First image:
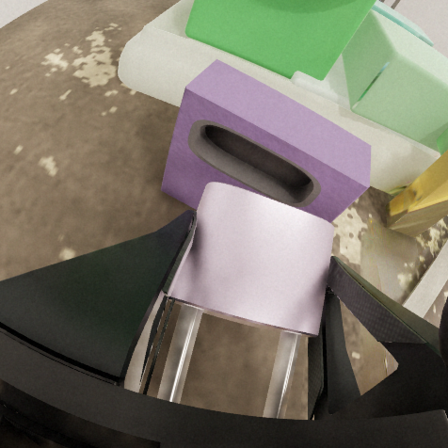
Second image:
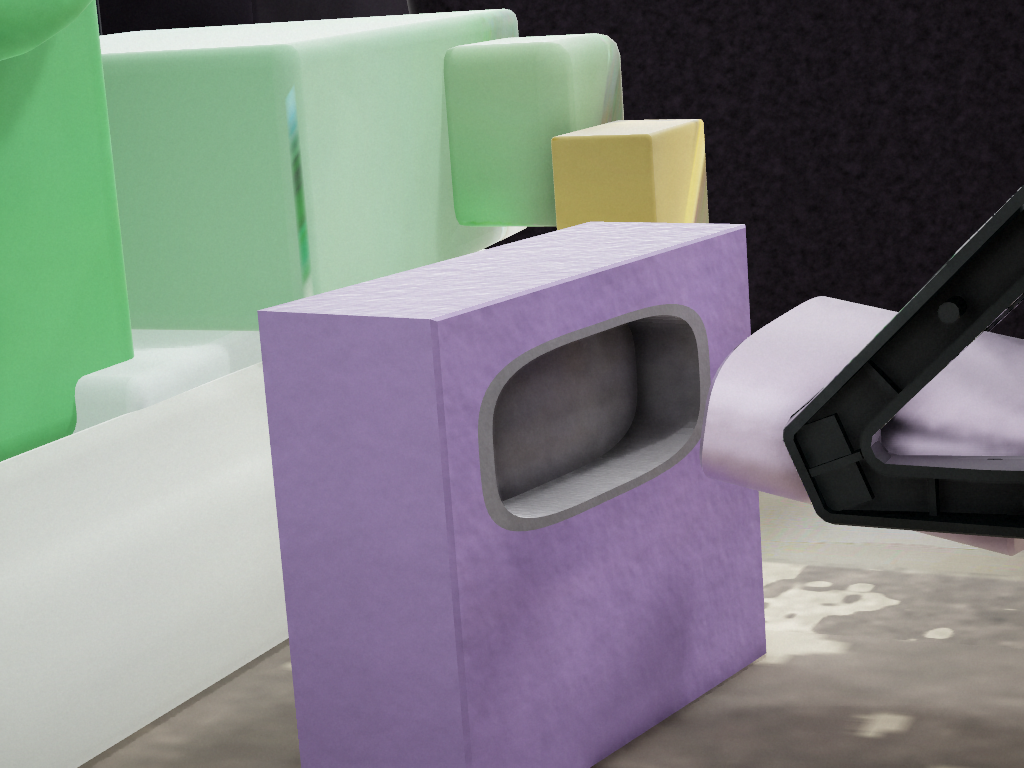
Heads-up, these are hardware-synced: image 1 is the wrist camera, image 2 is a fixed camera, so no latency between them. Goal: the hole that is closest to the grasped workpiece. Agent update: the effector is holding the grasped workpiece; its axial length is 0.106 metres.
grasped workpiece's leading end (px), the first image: (270, 208)
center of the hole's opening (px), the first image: (252, 166)
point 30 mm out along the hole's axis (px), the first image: (227, 217)
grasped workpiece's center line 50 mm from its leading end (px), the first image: (240, 336)
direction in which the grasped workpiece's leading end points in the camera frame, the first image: [0.19, -0.82, 0.53]
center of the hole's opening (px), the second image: (604, 412)
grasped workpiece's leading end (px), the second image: (761, 380)
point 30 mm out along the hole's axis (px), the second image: (785, 425)
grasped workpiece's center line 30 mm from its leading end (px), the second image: (959, 427)
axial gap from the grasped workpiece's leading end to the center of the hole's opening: 19.0 mm
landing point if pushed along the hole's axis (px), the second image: (650, 373)
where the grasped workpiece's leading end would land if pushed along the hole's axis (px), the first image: (282, 176)
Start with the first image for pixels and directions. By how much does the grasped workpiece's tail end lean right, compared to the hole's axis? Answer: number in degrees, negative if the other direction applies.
7
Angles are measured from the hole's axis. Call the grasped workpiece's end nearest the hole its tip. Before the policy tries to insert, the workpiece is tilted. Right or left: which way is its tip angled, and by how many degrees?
Left, 7 degrees
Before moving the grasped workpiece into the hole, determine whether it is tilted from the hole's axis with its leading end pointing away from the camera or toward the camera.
toward
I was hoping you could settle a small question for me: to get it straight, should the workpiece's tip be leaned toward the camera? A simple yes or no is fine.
No
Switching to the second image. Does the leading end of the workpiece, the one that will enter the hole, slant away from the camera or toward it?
toward
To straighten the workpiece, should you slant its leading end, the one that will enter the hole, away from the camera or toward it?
away
